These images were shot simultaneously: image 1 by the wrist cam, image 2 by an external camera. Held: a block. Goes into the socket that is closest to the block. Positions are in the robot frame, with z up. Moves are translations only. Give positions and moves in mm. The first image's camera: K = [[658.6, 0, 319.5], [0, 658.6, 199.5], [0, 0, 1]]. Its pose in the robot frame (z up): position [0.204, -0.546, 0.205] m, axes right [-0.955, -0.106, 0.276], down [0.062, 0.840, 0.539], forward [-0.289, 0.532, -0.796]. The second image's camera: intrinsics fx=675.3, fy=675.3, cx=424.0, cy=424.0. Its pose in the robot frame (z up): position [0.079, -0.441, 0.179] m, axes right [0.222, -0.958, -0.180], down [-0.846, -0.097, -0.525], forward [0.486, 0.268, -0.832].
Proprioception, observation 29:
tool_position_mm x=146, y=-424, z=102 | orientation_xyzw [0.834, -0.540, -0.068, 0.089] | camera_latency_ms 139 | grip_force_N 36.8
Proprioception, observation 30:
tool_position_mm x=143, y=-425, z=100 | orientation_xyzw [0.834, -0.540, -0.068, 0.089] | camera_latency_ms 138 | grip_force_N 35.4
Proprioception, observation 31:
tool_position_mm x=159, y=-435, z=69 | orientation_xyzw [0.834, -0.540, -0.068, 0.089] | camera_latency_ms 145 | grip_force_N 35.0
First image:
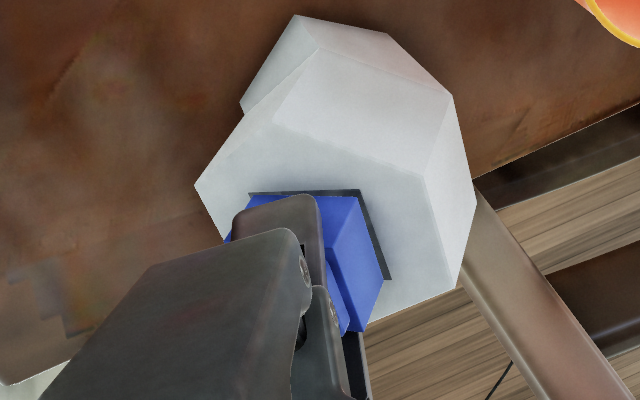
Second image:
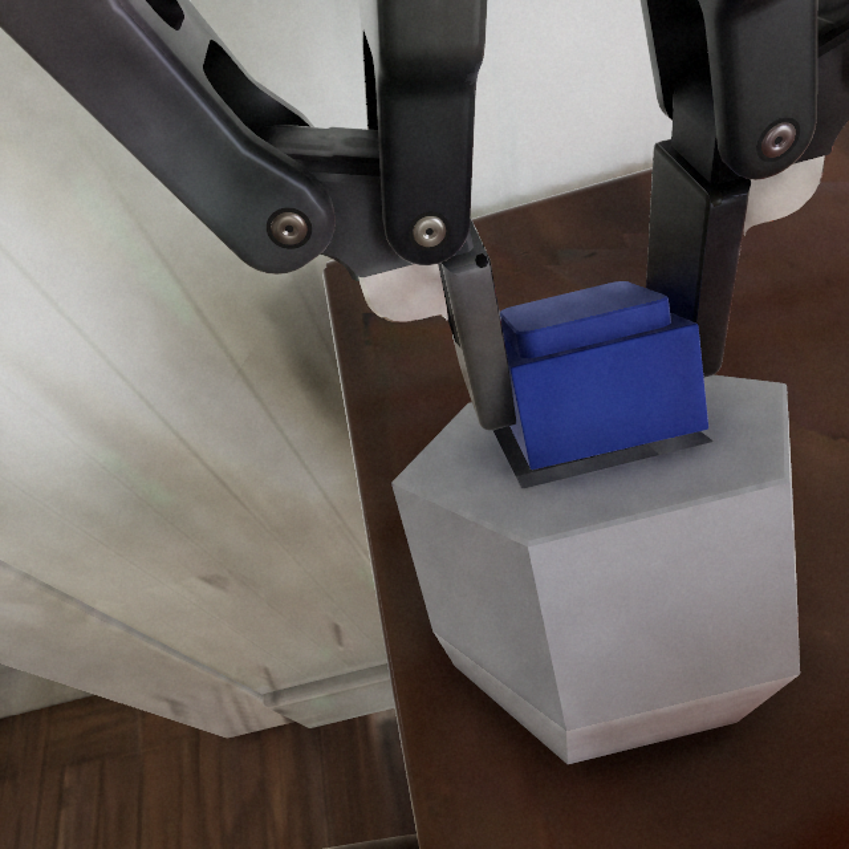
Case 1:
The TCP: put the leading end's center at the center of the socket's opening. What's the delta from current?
x=-1, y=1, z=-2

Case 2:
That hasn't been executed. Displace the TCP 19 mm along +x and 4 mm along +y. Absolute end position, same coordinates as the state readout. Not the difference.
x=178, y=-431, z=69

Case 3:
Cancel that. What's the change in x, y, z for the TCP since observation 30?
x=16, y=-10, z=-31

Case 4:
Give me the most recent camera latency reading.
145 ms

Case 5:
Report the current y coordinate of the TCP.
-435 mm
